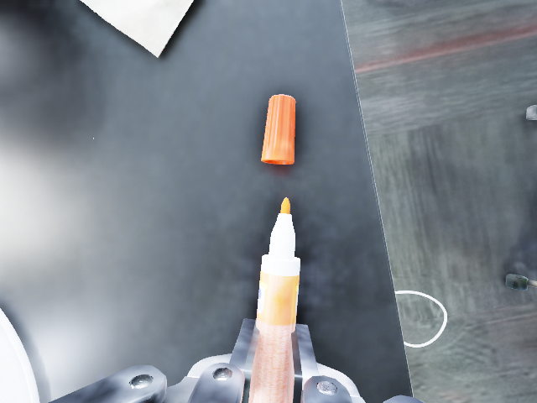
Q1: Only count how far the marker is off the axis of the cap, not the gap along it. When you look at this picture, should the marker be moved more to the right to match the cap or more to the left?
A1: left
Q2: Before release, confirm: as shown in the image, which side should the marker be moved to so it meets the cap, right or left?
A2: Left
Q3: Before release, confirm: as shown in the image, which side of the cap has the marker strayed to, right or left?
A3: Right
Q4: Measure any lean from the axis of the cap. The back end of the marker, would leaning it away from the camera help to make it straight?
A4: Yes
